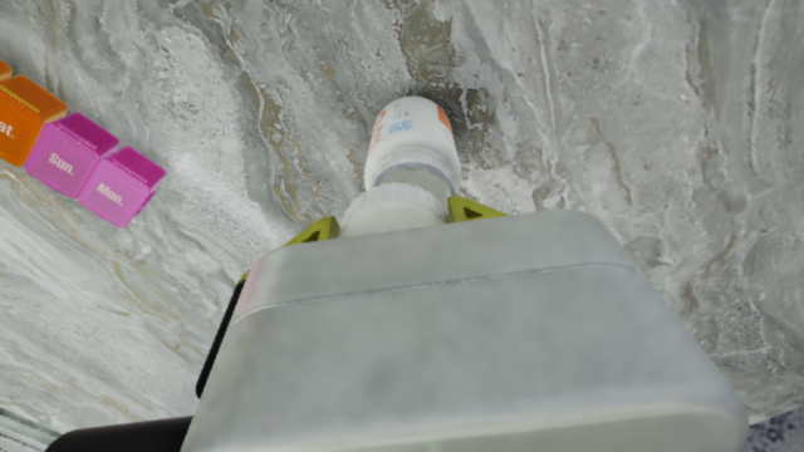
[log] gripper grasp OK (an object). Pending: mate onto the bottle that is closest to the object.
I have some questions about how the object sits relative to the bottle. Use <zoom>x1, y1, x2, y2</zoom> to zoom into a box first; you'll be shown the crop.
<zoom>300, 100, 480, 280</zoom>
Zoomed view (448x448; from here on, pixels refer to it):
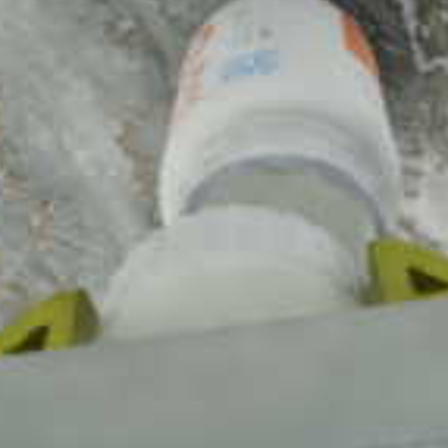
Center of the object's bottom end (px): (239, 335)
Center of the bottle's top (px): (280, 255)
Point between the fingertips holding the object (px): (229, 283)
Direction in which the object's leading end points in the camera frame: [-0.02, -0.43, 0.90]
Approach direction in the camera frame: [0.02, -0.54, 0.84]
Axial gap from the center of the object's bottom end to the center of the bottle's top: 18 mm
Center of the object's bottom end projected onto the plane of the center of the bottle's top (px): (242, 272)
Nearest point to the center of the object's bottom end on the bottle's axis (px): (281, 316)
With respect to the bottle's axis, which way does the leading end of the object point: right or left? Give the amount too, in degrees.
Left, 2.2°
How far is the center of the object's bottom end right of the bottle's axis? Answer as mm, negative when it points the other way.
-6
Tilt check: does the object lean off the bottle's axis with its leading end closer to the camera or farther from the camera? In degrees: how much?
Farther, 7.2°
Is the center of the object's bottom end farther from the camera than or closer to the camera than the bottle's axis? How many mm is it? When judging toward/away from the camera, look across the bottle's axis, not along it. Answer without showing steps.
Farther, 4 mm
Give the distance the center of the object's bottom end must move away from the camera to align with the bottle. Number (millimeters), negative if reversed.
-4
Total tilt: 7.5°
